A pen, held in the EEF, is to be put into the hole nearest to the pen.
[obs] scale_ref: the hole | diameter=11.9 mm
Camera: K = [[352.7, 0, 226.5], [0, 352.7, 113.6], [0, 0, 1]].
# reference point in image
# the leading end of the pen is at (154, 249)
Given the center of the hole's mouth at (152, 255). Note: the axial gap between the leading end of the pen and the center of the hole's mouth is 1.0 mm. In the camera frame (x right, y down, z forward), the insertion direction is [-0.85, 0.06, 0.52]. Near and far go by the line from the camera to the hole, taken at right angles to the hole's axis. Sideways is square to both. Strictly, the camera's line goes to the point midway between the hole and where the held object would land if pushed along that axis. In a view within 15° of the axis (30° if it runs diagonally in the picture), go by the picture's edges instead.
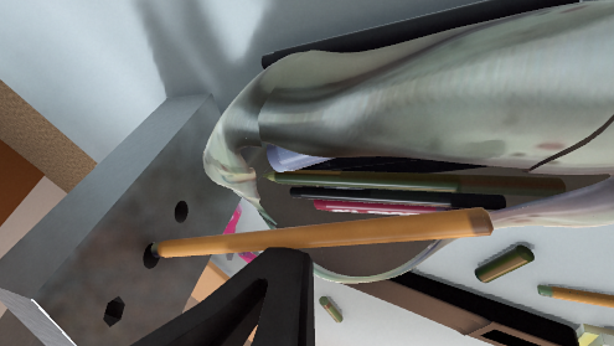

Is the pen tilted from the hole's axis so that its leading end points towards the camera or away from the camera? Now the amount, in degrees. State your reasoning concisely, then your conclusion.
If it were straight, the pen would be seen about 49° from end-on
It's seen about 41° from end-on
Its back end leans 49 - 41 = 8° towards the camera, so its leading end points away from the camera
=> Away, 8°

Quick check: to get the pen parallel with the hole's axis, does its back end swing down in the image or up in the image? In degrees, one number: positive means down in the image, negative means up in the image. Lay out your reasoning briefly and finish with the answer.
Leading end at (154, 249)
50 mm back along its center line: (237, 242)
If it were straight, that would be at (245, 266)
The difference has a component of 21.9 px up in the image
At about 2.64 px/mm, that's 21.9 / 2.64 = 8.3 mm
Its back end leans asin(8.3 / 50) = 10° that way, so its leading end points down in the image
=> 10

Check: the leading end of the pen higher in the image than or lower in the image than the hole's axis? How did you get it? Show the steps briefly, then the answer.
Leading end at (154, 249), hole at (152, 255)
Gap along the axis ≈ 1.0 mm
Pushed straight in, it lands at (153, 249)
Its miss has a component of 6.2 px up in the image
Scale that way ≈ 2.26 px/mm
Offset = 6.2 / 2.26 = 2.7 mm
=> Higher

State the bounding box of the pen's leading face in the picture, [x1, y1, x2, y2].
[149, 242, 159, 257]

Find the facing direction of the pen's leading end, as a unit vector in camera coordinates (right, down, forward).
[-0.78, 0.27, 0.56]

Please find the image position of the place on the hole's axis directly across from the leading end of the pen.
(153, 255)
